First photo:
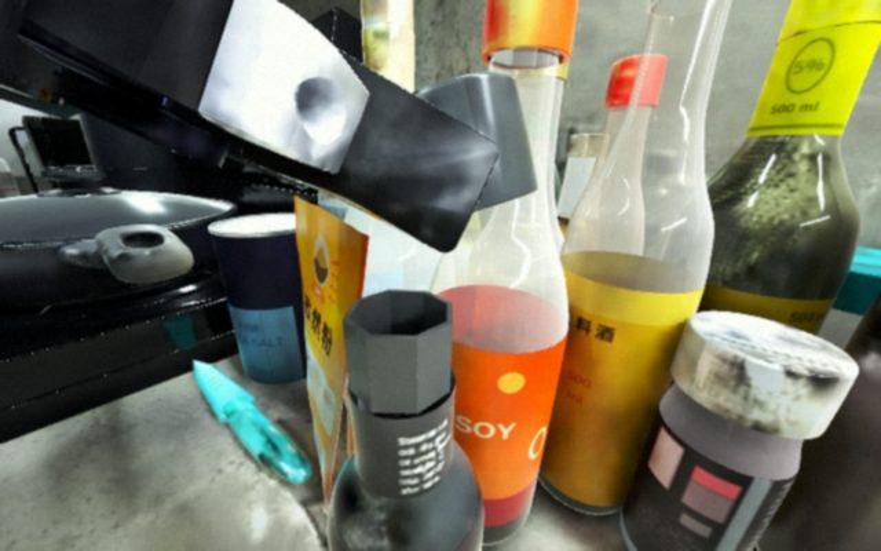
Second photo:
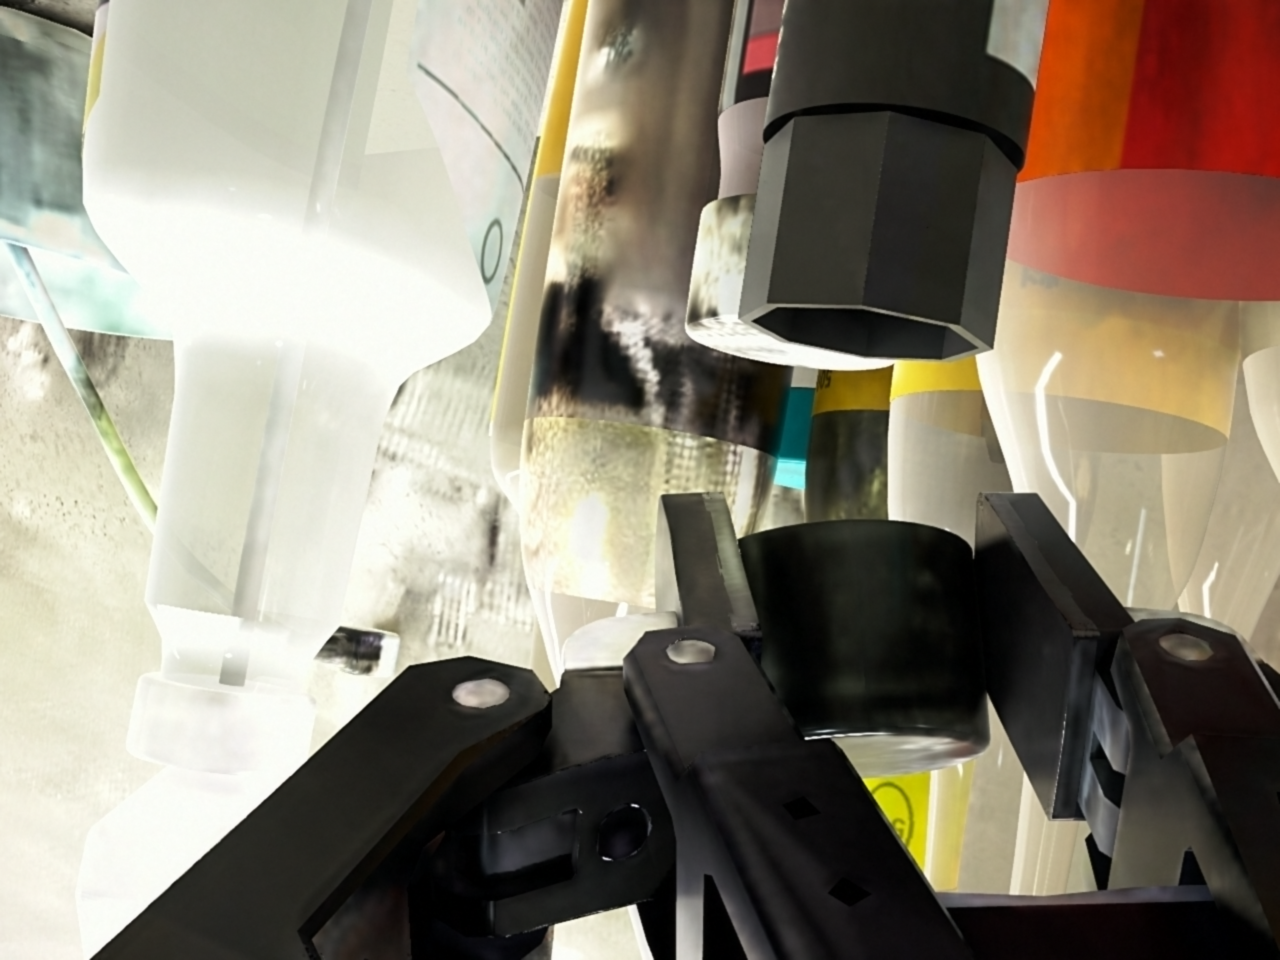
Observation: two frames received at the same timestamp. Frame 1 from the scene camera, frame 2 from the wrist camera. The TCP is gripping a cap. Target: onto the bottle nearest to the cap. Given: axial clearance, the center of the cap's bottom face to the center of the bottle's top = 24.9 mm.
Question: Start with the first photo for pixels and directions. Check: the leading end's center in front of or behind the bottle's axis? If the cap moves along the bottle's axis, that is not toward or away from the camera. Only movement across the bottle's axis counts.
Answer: behind

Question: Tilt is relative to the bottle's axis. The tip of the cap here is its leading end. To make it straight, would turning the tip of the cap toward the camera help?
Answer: No

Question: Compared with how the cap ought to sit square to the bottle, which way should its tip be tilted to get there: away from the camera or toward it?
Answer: Away from the camera

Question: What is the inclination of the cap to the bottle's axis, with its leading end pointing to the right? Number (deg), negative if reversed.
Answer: 17

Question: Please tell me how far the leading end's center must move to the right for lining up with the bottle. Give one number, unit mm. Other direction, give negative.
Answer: -17.0

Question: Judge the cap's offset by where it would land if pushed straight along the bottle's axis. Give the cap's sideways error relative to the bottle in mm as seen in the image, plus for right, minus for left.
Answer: +17.0 mm
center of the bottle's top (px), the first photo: (400, 310)
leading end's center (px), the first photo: (469, 209)
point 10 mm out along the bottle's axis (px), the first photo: (399, 273)
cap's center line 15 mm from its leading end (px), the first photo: (453, 147)
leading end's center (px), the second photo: (835, 561)
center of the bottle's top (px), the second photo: (862, 334)
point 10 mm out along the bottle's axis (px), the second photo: (850, 421)
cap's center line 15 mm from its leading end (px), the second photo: (845, 681)
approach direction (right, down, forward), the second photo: [0.15, -0.98, 0.08]
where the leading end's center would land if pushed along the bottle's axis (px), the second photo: (863, 364)
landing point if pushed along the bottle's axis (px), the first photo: (464, 301)

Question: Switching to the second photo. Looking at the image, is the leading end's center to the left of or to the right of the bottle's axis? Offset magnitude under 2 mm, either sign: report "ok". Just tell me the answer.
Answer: ok

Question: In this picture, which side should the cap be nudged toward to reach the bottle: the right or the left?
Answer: It should be nudged toward the left.
